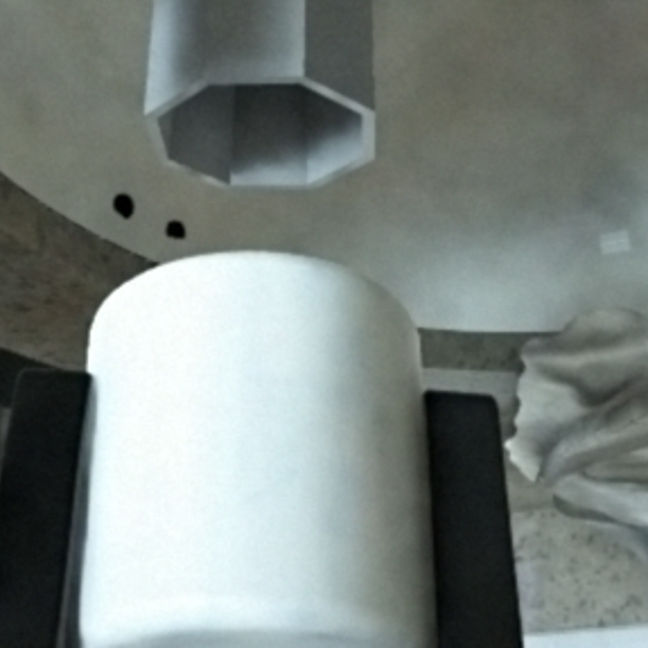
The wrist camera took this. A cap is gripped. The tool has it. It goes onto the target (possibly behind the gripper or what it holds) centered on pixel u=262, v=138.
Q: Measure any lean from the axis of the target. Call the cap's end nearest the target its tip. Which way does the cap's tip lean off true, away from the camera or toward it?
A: Away
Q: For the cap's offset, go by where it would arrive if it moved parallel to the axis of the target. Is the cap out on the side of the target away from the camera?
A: No
